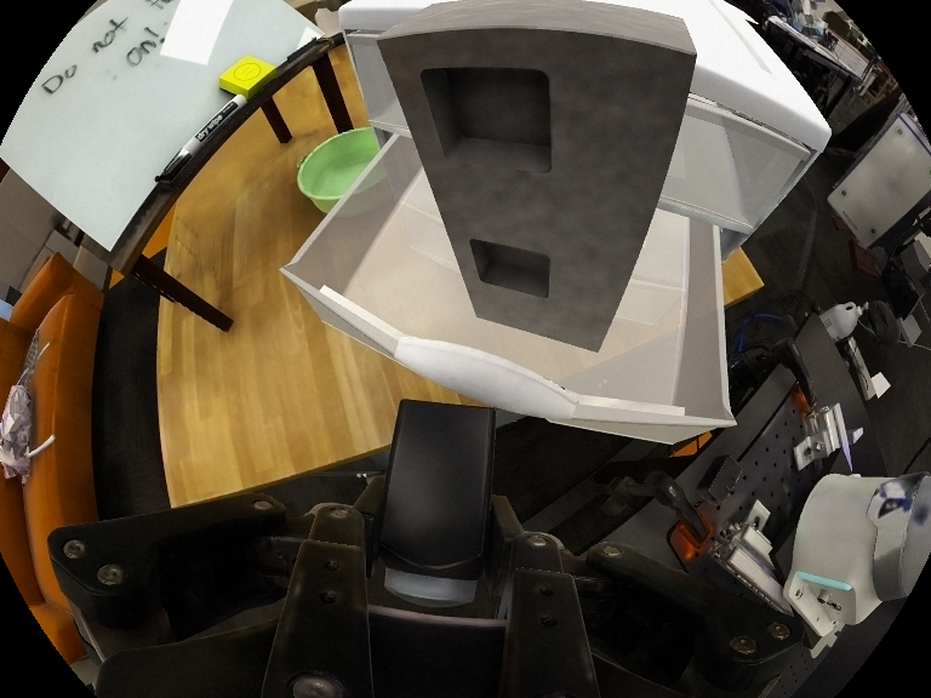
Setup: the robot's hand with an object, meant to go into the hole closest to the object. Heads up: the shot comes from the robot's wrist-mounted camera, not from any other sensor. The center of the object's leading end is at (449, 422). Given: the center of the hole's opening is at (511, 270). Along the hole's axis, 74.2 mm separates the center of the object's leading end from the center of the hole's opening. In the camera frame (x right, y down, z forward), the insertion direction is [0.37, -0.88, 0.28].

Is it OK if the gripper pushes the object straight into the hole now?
No. Tilt the object's tail end 13° left and 20° farther from the camera, pivoting on its leading end. Turn it 6° counterclockwise, as seen from its tail end. Then guide it straight in.
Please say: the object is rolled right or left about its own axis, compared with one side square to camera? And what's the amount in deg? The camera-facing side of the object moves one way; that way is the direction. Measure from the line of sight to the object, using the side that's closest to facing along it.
6° left
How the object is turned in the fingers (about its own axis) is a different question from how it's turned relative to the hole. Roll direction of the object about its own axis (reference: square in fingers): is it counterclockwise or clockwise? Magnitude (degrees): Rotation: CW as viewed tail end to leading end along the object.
8° counterclockwise
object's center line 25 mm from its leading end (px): (440, 482)
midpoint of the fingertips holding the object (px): (436, 510)
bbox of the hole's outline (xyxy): [468, 237, 550, 299]
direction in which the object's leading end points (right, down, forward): [0.11, -0.81, 0.58]
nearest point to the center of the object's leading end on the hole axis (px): (449, 422)
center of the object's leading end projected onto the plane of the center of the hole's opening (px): (511, 270)
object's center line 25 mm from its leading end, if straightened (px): (425, 480)
